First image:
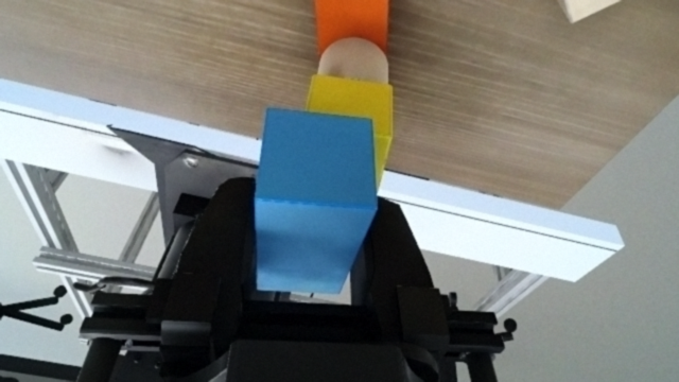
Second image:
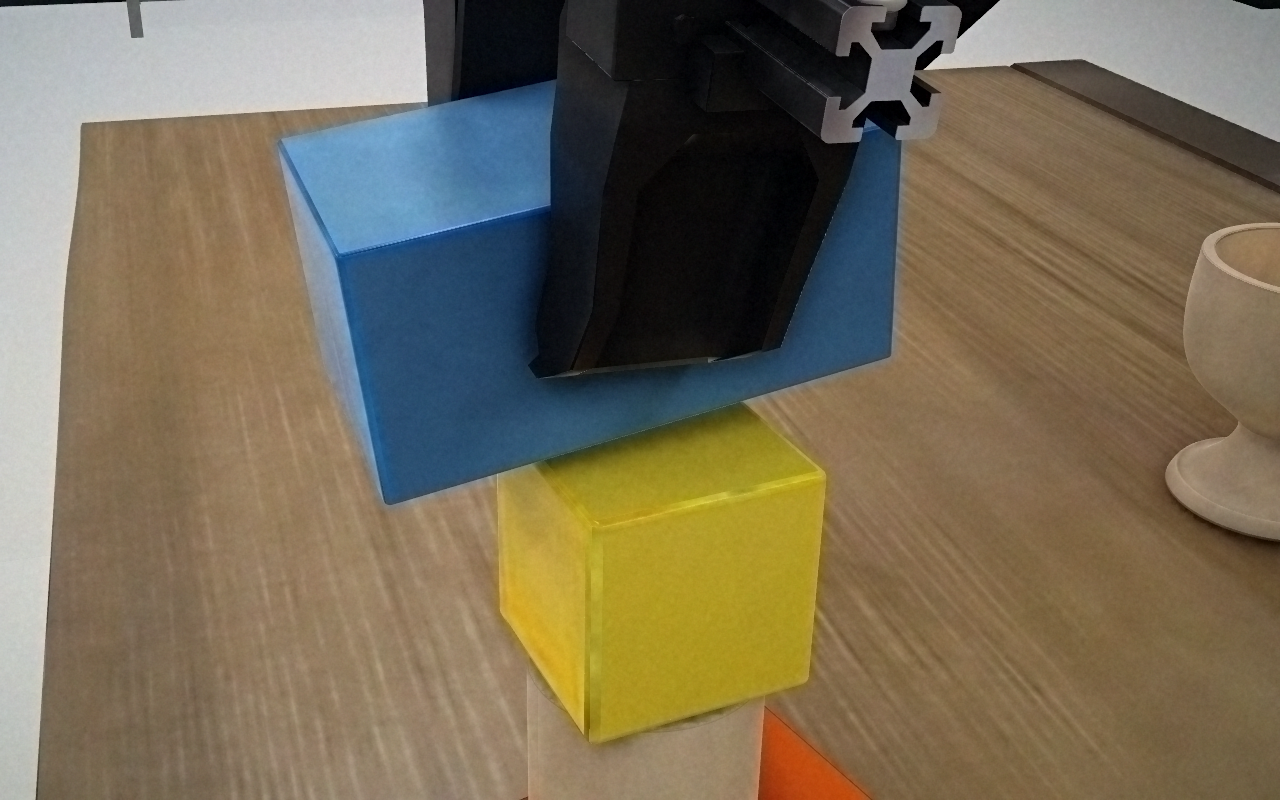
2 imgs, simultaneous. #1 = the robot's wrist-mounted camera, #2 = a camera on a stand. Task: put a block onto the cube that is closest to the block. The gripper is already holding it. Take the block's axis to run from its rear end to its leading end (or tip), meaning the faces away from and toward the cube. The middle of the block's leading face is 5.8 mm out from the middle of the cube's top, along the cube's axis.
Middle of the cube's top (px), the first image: (342, 162)
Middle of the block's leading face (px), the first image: (310, 175)
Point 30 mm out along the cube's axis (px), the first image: (334, 234)
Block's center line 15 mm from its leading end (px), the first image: (309, 214)
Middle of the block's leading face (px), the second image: (604, 363)
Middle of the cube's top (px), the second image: (657, 440)
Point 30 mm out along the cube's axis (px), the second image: (664, 191)
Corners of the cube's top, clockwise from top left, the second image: (489, 410), (710, 367), (836, 472), (591, 529)
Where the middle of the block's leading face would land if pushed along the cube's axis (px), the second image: (604, 407)
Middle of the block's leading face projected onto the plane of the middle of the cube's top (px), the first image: (313, 163)
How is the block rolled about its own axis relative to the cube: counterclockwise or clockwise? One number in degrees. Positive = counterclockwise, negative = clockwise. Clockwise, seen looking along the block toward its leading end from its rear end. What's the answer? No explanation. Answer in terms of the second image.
-3.7
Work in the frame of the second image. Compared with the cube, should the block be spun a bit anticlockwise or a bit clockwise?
anticlockwise
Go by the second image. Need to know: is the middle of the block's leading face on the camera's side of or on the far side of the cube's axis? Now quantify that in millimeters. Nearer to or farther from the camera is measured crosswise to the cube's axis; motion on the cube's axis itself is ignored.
8 mm to the far side
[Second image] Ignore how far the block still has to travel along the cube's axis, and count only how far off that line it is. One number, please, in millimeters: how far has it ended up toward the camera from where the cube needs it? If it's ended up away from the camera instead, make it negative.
-8 mm
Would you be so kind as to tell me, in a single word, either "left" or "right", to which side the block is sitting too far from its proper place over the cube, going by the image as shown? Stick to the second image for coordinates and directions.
left
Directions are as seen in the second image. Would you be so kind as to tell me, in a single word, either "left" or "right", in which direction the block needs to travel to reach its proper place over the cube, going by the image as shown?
right
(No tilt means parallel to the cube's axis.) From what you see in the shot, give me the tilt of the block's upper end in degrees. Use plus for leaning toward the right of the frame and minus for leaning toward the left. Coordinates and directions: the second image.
-4.5°
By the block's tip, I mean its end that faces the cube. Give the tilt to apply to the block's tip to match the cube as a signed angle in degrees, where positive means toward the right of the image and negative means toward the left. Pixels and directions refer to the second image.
-4.5°
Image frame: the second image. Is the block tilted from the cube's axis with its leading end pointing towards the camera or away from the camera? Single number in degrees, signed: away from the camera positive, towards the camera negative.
+8.4
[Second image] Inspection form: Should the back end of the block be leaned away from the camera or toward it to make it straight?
The back end should be leaned 8.4° away from the camera.
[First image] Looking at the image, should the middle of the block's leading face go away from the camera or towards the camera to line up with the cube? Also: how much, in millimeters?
2 mm towards
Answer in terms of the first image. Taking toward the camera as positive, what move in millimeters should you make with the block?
2 mm
